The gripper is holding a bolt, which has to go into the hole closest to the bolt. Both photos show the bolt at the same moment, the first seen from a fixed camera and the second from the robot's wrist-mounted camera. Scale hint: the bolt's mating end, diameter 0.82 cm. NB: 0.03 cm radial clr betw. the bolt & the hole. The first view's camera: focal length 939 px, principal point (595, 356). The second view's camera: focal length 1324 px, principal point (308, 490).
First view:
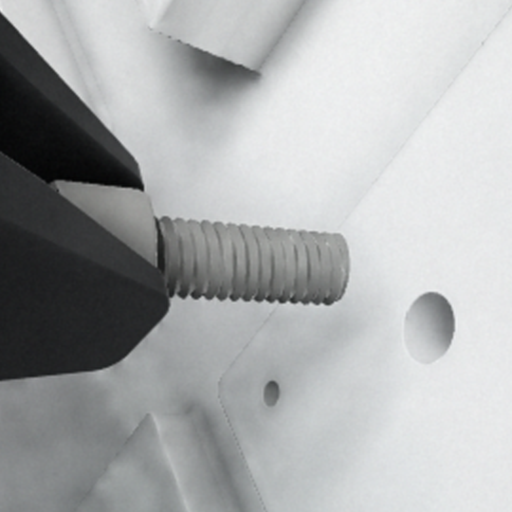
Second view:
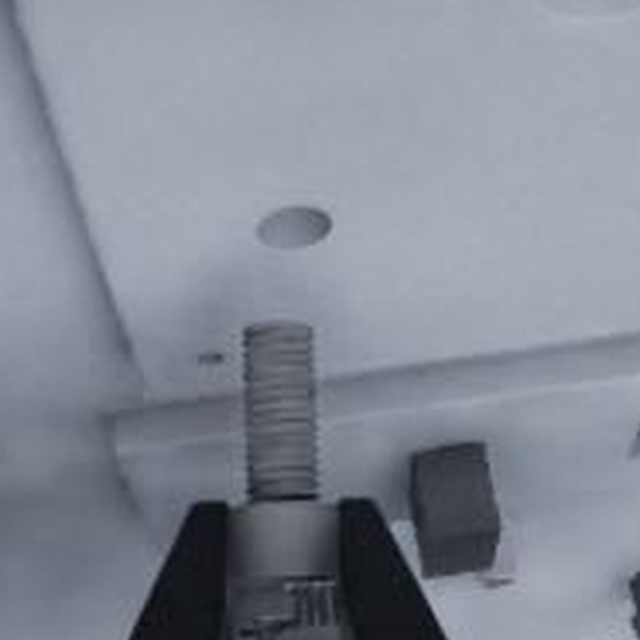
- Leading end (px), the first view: (335, 269)
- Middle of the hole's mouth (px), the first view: (427, 327)
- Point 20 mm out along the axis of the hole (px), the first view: (294, 305)
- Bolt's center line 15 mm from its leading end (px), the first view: (196, 259)
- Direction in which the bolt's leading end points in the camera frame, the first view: [0.78, 0.01, 0.63]
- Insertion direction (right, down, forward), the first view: [0.57, 0.09, 0.81]
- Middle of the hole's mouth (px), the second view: (294, 229)
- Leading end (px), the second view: (278, 329)
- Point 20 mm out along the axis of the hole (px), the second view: (318, 377)
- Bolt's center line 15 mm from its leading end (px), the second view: (282, 461)
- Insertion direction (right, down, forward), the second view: [-0.14, -0.91, 0.38]
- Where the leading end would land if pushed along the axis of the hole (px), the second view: (261, 219)
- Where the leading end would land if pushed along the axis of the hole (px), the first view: (429, 289)
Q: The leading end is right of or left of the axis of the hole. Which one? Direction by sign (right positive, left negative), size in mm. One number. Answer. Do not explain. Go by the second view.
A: -3.6
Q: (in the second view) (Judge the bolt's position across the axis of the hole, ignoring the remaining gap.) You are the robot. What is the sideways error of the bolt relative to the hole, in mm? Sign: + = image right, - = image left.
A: -3.6 mm
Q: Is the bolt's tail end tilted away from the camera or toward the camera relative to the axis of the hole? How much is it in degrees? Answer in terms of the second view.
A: 15° away
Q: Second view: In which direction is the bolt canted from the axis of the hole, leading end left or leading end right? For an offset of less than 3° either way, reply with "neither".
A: Right
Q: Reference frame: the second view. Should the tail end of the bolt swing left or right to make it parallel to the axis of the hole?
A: Right
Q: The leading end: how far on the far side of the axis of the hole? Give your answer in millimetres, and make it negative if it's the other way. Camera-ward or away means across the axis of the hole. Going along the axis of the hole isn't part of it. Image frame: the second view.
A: -3.2
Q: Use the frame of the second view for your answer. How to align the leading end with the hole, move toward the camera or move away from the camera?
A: Away
